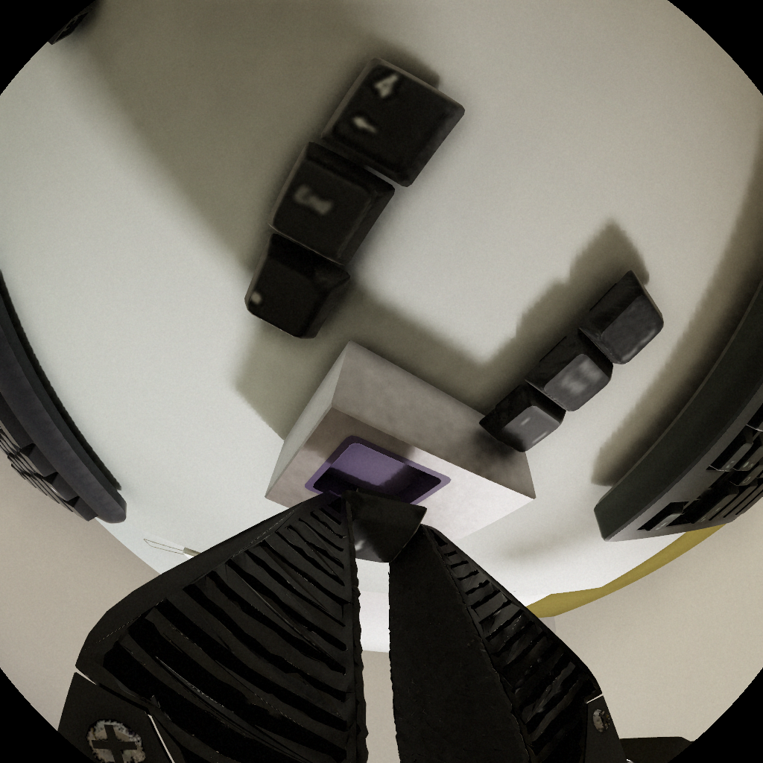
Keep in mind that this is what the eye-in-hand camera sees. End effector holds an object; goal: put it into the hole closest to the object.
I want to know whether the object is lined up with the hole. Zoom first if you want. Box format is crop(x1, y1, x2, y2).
crop(270, 350, 520, 600)
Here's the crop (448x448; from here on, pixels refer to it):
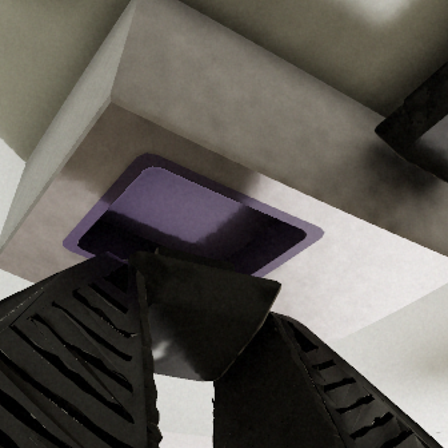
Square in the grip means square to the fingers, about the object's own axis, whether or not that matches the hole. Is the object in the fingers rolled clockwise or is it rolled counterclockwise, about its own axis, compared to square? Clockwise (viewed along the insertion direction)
counterclockwise
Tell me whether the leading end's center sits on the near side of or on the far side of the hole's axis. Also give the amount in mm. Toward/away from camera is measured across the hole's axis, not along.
near side, 1.7 mm
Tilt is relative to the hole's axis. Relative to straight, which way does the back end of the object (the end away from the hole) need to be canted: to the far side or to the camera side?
Far side
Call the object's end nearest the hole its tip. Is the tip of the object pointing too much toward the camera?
No
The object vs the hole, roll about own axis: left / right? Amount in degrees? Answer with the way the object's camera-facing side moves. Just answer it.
left, 11°
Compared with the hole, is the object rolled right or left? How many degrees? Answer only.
left, 11°
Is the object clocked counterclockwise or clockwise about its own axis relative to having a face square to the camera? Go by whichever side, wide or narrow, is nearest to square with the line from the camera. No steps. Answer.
clockwise
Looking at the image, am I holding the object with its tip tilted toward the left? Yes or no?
Yes
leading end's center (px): (183, 280)
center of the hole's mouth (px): (186, 242)
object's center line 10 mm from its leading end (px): (184, 345)
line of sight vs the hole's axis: 58°
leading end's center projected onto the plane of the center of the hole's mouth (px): (188, 236)
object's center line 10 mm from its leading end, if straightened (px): (174, 353)
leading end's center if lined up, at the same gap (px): (181, 286)
